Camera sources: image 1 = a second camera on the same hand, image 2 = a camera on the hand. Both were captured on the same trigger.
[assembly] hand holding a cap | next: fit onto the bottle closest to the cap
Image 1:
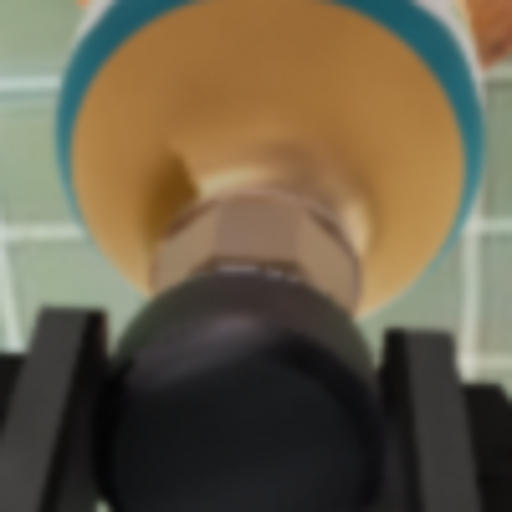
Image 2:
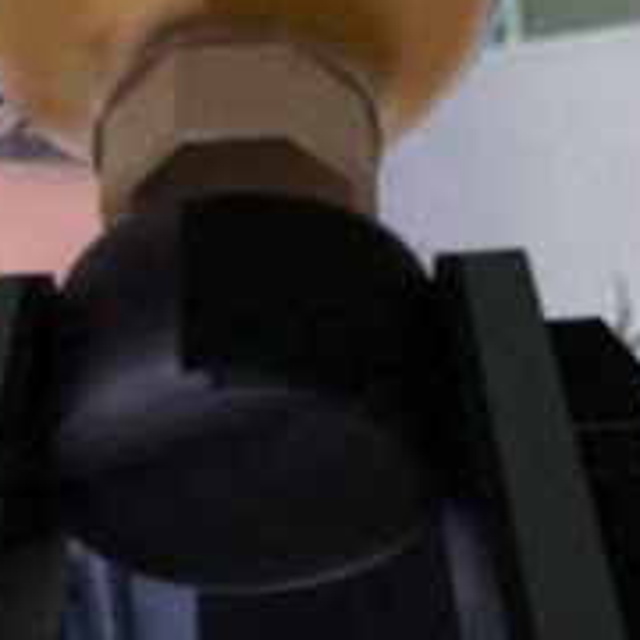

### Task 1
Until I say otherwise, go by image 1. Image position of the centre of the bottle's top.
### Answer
(250, 342)
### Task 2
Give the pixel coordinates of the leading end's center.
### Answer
(243, 386)
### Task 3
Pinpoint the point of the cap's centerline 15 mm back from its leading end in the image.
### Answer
(237, 455)
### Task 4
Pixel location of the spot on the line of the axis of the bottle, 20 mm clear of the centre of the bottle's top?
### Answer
(238, 456)
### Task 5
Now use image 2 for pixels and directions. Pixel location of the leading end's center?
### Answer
(245, 299)
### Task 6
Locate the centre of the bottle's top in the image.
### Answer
(240, 237)
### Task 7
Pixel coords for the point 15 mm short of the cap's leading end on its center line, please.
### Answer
(250, 468)
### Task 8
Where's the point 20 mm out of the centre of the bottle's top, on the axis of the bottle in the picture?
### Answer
(246, 417)
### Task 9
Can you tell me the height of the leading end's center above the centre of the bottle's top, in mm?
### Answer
7.9 mm
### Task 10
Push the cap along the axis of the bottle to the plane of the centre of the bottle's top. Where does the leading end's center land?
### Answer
(242, 234)
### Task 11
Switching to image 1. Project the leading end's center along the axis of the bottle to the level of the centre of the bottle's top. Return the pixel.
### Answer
(248, 344)
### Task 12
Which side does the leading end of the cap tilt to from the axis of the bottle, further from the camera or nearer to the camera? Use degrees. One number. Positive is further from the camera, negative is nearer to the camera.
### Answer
10
